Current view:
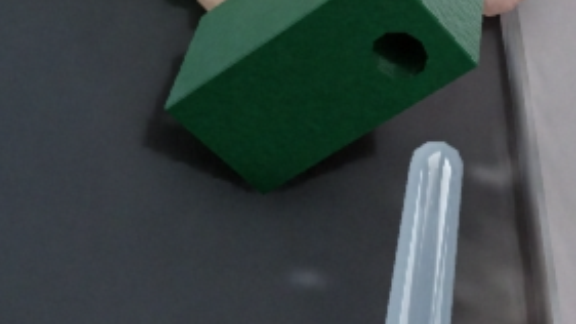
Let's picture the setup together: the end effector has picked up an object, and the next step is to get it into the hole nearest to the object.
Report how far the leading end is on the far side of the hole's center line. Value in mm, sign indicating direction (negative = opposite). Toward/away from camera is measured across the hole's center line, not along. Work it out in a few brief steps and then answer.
Leading end at [437, 155], hole at [399, 55]
Gap along the axis ≈ 19.4 mm
Pushed straight in, it lands at [447, 71]
Its miss has a component of 7.8 px farther from the camera
Scale that way ≈ 5.75 px/mm
Offset = 7.8 / 5.75 = 1.4 mm
Answer: 1.4

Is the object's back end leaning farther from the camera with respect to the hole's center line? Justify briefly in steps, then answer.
If it were straight, the object would be seen about 39° from end-on
It's seen about 30° from end-on
Its back end leans 39 - 30 = 9° closer to the camera, so its leading end points farther from the camera
Answer: No

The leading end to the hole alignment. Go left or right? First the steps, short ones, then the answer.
Leading end at [437, 155], hole at [399, 55]
Gap along the axis ≈ 19.4 mm
Pushed straight in, it lands at [447, 71]
Its miss has a component of 50.3 px right
Scale that way ≈ 7.01 px/mm
Offset = 50.3 / 7.01 = 7.2 mm
Answer: Left

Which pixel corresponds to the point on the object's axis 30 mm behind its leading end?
[422, 289]

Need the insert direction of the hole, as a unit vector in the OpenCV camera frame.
[0.00, -0.68, 0.73]

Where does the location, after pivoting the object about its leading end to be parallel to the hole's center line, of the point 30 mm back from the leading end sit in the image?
[417, 320]

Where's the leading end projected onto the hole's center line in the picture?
[384, 139]

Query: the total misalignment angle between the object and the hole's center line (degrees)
9 degrees
